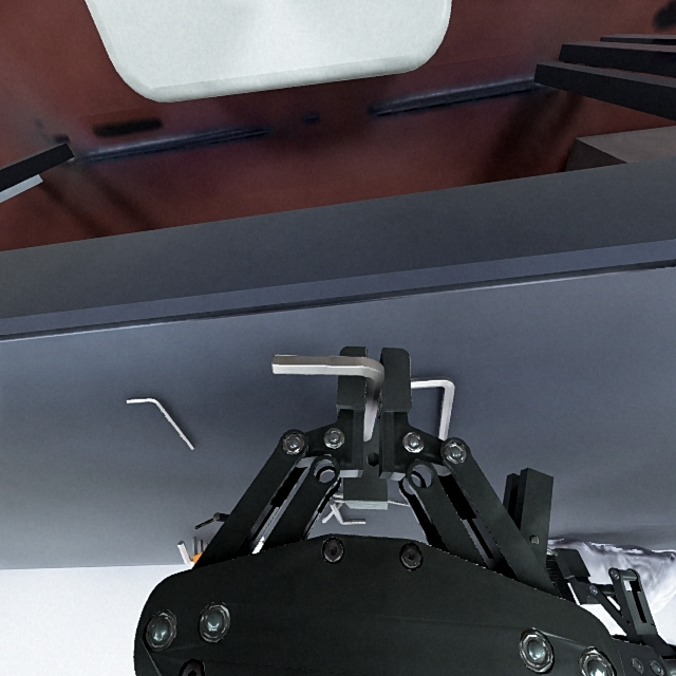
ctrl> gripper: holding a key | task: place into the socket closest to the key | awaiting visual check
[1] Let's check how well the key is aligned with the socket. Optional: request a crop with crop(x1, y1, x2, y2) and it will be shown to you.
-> crop(310, 390, 420, 500)
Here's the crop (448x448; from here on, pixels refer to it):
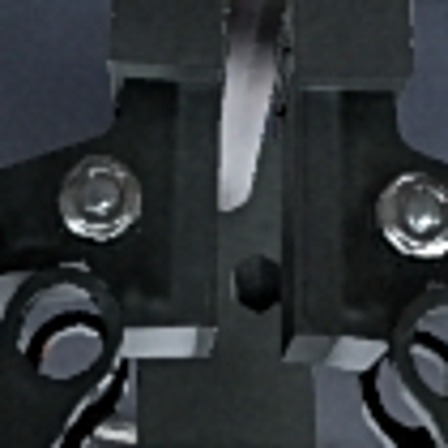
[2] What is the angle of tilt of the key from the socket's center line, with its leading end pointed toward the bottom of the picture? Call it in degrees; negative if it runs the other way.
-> -1
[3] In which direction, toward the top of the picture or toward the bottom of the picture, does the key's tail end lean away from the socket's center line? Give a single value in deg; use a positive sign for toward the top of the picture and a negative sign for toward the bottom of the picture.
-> -1
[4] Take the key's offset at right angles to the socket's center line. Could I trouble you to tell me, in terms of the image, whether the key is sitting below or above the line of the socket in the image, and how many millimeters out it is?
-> Above, 4 mm
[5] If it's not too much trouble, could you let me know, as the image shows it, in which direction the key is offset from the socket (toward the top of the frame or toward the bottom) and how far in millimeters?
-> Toward the top of the frame, 4 mm
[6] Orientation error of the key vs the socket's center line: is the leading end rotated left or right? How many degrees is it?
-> 5° left
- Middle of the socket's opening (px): (258, 283)
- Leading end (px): (225, 186)
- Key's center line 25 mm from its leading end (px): (236, 115)
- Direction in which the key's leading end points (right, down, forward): [0.03, 0.50, 0.86]
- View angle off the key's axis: 15°
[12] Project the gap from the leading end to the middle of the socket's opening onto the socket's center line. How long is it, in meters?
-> Unclear from nearly end-on: roughly 0.021 to 0.040 m. A look from the side would settle it.
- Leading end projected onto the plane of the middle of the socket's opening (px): (236, 250)
